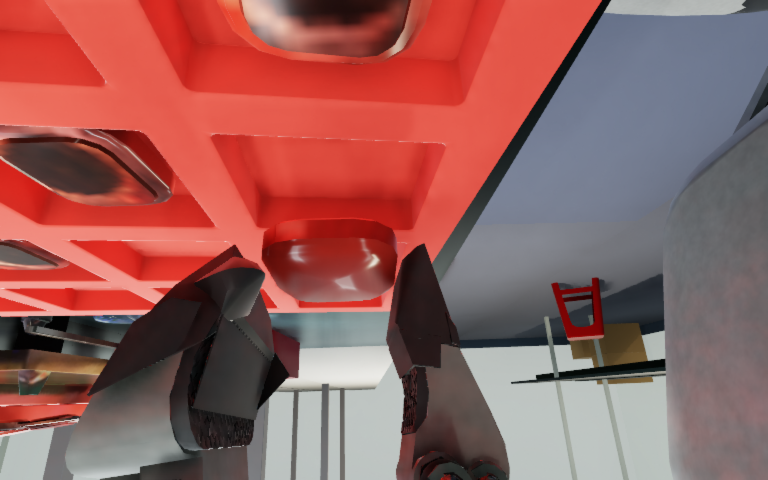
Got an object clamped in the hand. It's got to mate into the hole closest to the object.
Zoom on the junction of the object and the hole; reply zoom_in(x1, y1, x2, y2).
zoom_in(150, 20, 530, 400)
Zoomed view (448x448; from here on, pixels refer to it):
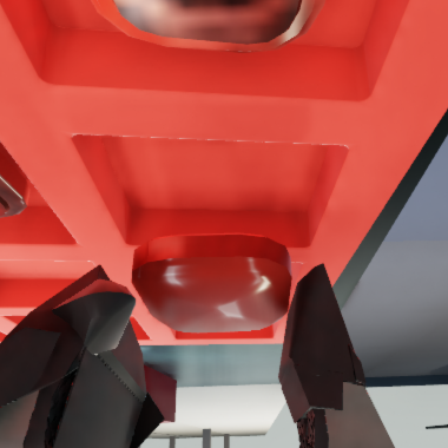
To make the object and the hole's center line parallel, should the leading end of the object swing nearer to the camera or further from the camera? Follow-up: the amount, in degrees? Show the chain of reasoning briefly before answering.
If it were straight, the object would be seen about 70° from end-on
It's seen about 64° from end-on
Its back end leans 70 - 64 = 6° nearer to the camera, so its leading end points further from the camera
Answer: 6° nearer
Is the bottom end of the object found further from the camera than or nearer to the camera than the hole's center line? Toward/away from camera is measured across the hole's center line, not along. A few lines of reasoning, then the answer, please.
Leading end at (216, 269), hole at (218, 205)
Gap along the axis ≈ 15.0 mm
Pushed straight in, it lands at (217, 210)
Its miss has a component of 5.1 px further from the camera
Scale that way ≈ 1.92 px/mm
Offset = 5.1 / 1.92 = 2.7 mm
Answer: further
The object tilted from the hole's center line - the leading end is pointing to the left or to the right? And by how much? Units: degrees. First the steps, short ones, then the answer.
Leading end at (216, 269)
10 mm back along its center line: (216, 310)
If it were straight, that would be at (216, 312)
The difference has a component of 0.3 px to the left
At about 4.58 px/mm, that's 0.3 / 4.58 = 0.1 mm
Its back end leans asin(0.1 / 10) = 1° that way, so its leading end points to the right
Answer: 1° right
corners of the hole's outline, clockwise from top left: (68, 135), (355, 143), (309, 248), (125, 247)
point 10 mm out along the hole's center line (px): (218, 245)
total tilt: 6°
